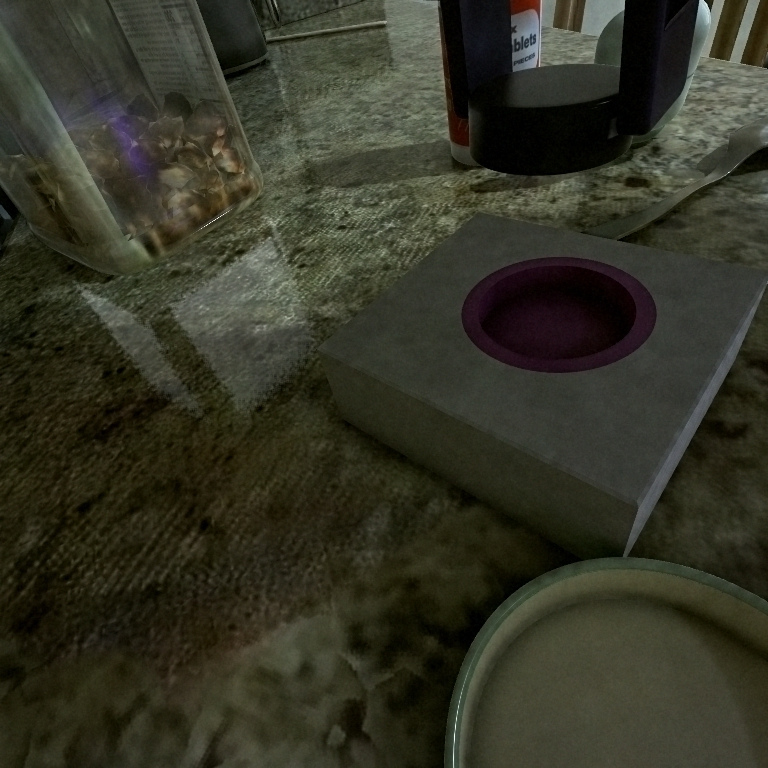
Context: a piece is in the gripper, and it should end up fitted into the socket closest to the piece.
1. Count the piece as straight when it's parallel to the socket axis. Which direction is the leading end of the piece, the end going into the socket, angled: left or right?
left
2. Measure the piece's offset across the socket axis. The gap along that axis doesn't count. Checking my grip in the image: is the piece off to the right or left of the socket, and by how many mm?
Left, 4 mm
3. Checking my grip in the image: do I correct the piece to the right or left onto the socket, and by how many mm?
Right, 4 mm
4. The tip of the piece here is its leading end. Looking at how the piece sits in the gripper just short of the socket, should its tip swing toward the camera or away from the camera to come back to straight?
Its tip should swing 3° away from the camera.
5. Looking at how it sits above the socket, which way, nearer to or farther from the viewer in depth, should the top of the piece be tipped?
Toward the viewer
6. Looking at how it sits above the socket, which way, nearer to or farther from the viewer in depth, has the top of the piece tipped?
Away from the viewer
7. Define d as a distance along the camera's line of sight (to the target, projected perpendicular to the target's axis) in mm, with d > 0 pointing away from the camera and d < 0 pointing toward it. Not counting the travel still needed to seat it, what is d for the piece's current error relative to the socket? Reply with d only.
23
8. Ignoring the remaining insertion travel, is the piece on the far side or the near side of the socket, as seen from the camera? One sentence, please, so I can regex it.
It is on the far side.
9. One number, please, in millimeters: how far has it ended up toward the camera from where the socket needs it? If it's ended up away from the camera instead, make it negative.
-23 mm
